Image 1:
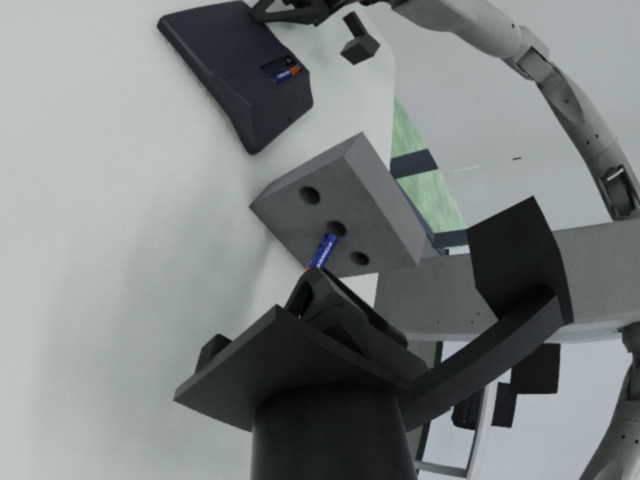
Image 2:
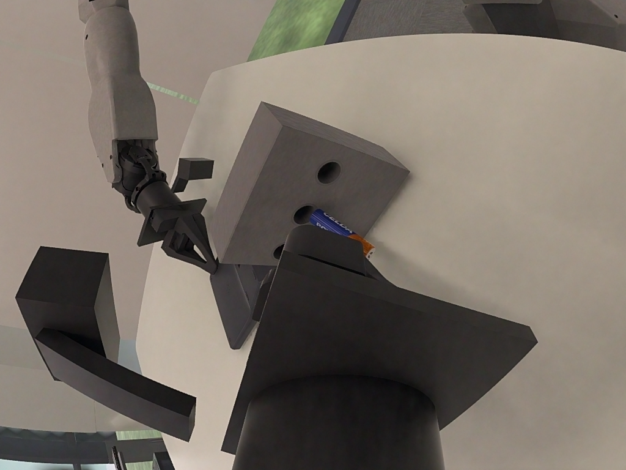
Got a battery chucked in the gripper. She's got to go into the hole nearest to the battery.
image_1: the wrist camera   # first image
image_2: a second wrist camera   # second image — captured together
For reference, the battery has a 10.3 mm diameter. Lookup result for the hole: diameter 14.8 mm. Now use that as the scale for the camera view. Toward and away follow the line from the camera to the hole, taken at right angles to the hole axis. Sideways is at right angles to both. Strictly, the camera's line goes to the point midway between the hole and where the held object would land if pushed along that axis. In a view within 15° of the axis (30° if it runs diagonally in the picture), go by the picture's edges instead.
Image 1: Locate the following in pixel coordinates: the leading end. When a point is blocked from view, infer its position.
(332, 236)
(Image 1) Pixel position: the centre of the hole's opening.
(336, 229)
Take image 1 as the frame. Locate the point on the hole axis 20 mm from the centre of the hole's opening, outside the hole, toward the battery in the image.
(325, 248)
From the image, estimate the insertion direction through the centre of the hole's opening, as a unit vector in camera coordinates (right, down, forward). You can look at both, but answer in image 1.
[0.40, -0.69, 0.60]
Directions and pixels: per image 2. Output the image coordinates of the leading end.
(315, 215)
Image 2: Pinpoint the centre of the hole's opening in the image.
(304, 215)
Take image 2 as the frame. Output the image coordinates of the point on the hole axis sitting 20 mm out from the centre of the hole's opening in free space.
(318, 237)
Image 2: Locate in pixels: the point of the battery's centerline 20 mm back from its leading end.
(339, 232)
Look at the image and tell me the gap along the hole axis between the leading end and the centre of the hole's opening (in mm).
3.1
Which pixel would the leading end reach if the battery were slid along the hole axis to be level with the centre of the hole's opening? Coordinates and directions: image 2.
(313, 212)
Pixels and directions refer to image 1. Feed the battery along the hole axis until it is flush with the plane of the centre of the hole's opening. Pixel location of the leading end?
(333, 233)
